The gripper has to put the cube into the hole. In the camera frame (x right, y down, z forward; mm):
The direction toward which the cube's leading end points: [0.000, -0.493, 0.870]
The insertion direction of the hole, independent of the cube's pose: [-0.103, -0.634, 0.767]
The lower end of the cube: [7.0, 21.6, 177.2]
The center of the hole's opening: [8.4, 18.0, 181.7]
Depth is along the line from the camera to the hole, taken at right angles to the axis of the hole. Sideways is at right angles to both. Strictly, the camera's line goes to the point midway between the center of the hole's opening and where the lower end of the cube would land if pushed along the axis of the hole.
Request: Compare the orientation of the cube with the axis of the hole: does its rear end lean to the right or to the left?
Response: Left

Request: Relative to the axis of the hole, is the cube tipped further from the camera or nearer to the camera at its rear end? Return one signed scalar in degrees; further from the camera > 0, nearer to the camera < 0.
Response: -11

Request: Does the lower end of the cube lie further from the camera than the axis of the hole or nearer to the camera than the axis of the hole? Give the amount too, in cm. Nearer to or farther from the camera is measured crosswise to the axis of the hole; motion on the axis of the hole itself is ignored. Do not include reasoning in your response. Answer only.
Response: Nearer, 0.04 cm

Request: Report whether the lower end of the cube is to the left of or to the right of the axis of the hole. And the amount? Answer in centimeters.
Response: Left, 0.20 cm
